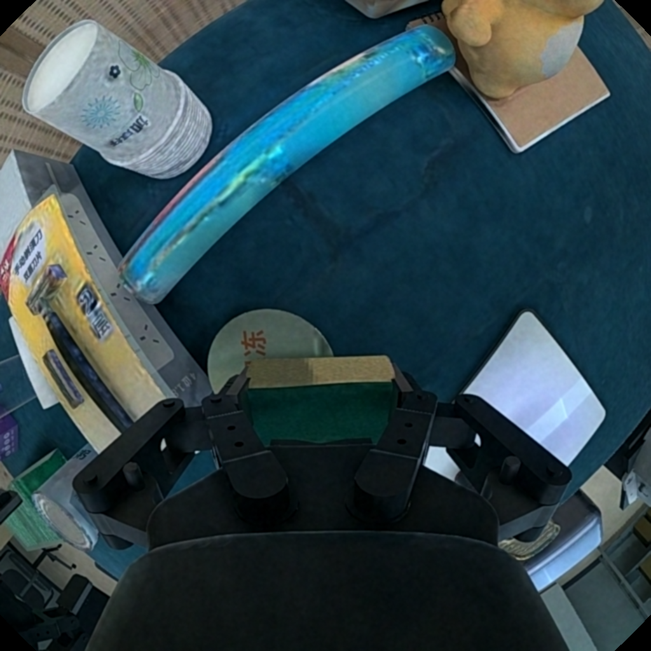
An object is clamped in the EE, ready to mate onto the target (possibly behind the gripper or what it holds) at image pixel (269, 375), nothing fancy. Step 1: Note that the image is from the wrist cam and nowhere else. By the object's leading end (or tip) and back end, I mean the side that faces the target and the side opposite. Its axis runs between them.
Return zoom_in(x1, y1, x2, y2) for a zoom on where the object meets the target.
zoom_in(90, 180, 440, 530)
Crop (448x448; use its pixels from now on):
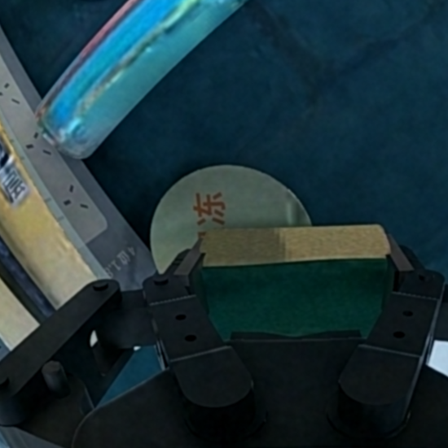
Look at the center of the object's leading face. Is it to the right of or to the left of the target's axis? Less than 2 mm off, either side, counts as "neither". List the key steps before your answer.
Leading end at [300, 323], target at [230, 249]
Gap along the axis ≈ 12.6 mm
Pushed straight on, it lands at [299, 310]
Its miss has a component of 79.8 px to the right
Scale that way ≈ 2.03 px/mm
Offset = 79.8 / 2.03 = 39.3 mm
=> Right
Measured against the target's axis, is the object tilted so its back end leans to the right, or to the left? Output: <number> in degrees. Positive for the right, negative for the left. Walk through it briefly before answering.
Leading end at [300, 323]
10 mm back along its center line: [300, 338]
If it were straight, that would be at [300, 335]
The difference has a component of 1.5 px to the right
At about 2.17 px/mm, that's 1.5 / 2.17 = 0.7 mm
Its back end leans asin(0.7 / 10) = 4° that way, so its leading end points to the left
=> 4
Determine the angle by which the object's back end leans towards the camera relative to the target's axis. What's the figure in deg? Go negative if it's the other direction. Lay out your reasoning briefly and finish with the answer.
Leading end at [300, 323]
10 mm back along its center line: [300, 338]
If it were straight, that would be at [300, 335]
The difference has a component of 3.5 px further from the camera
At about 1.75 px/mm, that's 3.5 / 1.75 = 2.0 mm
Its back end leans asin(2.0 / 10) = 12° that way, so its leading end points nearer to the camera
=> -12
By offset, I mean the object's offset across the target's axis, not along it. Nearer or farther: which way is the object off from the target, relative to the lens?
Farther
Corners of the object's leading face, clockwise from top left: [207, 227], [382, 219], [364, 384], [242, 390]
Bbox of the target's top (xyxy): [150, 165, 315, 321]
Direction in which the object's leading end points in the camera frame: [-0.03, -0.42, 0.91]
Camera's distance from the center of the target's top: 18.7 cm
